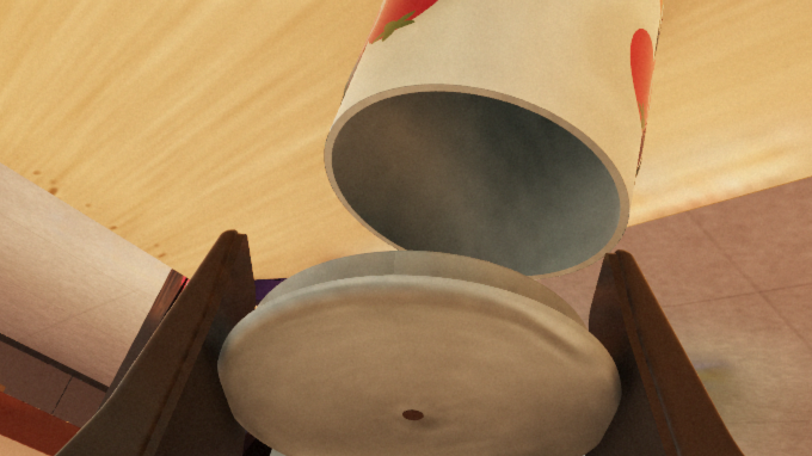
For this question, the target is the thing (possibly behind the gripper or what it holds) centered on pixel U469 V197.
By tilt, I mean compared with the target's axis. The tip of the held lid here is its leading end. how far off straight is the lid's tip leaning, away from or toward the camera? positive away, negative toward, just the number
+10°
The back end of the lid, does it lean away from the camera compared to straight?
No
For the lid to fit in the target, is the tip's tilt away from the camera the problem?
Yes
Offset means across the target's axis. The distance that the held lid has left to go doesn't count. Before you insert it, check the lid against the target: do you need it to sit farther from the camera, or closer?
Farther
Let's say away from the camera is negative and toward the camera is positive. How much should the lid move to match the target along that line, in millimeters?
-3.6 mm
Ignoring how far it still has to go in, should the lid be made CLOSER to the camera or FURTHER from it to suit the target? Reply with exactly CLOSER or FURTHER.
FURTHER
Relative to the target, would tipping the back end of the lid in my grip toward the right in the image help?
No
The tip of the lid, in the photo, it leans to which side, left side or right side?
left
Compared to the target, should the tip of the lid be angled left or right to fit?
Right.
